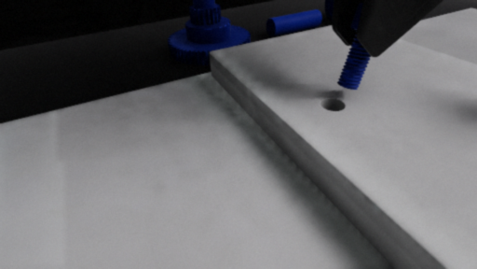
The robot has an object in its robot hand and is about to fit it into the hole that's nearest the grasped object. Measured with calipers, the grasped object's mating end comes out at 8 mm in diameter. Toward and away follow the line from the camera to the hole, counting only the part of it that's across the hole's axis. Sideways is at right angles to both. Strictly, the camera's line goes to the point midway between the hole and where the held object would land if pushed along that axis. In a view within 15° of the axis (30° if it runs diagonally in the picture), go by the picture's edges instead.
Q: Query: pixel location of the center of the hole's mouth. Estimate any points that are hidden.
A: (332, 104)

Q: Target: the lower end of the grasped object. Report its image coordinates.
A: (347, 86)

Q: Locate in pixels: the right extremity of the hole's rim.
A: (344, 106)

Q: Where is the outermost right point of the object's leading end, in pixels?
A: (358, 89)

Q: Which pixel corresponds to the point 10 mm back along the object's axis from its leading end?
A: (357, 60)

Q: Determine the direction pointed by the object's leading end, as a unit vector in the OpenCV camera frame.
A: [-0.16, 0.86, 0.49]

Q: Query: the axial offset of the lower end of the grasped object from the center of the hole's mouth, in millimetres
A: 4 mm

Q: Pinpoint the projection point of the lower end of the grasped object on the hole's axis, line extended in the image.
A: (335, 94)

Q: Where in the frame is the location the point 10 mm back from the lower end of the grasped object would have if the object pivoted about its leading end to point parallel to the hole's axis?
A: (354, 61)

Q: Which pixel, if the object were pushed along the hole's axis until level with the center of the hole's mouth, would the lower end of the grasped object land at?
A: (344, 95)

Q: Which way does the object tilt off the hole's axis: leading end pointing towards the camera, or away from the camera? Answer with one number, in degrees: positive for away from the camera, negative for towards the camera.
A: -13

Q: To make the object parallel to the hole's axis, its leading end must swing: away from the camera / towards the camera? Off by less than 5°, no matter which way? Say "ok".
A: Away

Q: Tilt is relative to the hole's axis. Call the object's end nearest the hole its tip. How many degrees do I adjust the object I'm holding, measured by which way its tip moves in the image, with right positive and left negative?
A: 6°

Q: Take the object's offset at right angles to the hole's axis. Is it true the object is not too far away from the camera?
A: No

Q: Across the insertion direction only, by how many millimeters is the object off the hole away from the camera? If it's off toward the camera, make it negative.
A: +8 mm

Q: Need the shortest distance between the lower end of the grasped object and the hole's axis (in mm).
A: 9 mm

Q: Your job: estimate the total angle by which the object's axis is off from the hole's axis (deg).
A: 14°
